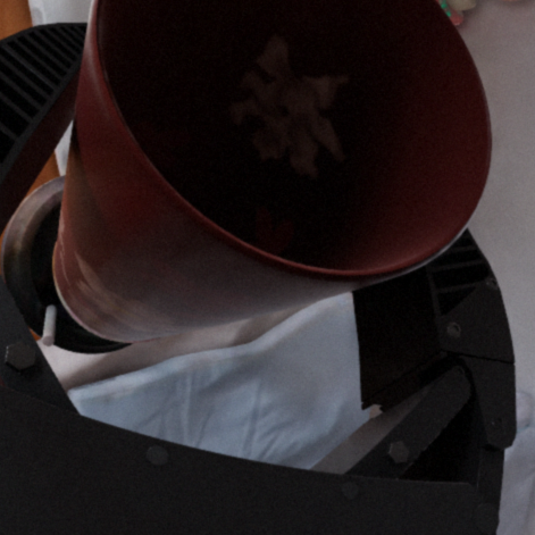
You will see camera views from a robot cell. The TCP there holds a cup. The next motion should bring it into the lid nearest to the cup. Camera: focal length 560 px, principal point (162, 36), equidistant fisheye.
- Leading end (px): (126, 271)
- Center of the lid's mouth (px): (102, 263)
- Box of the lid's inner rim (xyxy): [29, 190, 168, 336]
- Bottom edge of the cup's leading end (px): (123, 342)
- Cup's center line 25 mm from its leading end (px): (139, 258)
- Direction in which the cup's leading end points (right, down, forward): [-0.26, 0.59, 0.77]
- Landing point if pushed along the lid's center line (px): (108, 269)

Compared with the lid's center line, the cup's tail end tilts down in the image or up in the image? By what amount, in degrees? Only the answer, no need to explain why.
14 degrees up

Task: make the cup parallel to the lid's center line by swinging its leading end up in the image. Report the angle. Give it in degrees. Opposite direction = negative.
14

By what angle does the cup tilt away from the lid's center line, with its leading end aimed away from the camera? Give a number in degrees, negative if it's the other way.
13

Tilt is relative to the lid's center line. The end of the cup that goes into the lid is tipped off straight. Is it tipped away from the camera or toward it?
away

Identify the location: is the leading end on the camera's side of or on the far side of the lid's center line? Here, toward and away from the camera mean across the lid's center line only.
Far side

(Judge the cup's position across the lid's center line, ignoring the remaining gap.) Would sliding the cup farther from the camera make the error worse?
Yes

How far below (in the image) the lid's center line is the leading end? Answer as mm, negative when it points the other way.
2.8
